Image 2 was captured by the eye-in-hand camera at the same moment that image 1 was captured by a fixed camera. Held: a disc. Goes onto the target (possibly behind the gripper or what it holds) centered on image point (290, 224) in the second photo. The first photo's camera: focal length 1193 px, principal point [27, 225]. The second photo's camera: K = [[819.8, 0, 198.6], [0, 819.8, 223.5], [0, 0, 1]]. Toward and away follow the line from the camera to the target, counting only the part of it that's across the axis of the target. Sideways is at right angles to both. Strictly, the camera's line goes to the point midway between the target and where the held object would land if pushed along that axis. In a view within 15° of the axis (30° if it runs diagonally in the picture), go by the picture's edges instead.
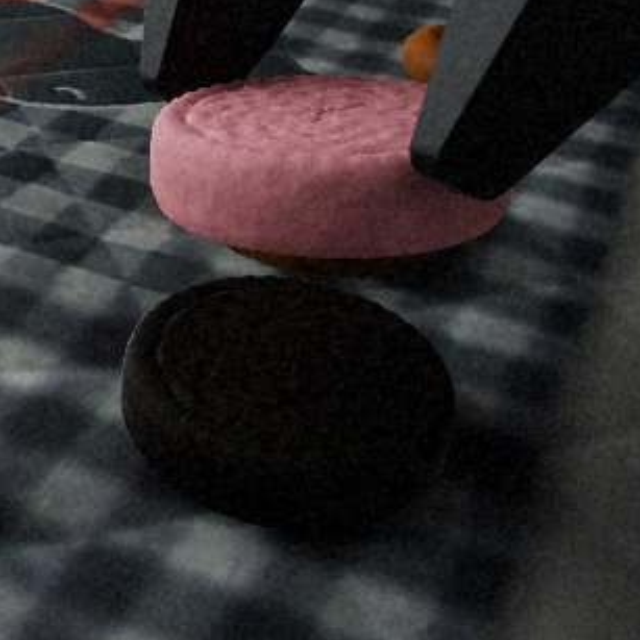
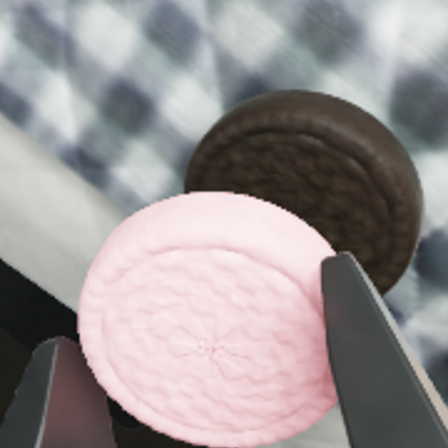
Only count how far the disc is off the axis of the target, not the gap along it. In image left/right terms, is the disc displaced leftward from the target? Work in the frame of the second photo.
Yes
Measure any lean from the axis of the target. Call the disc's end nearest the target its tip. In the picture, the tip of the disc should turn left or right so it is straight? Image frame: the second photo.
right
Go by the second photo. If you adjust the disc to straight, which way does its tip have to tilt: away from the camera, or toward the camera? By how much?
Toward the camera, 7 degrees
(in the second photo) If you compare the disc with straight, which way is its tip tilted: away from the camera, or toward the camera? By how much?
Away from the camera, 7 degrees
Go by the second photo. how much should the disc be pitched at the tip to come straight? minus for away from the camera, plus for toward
+7°
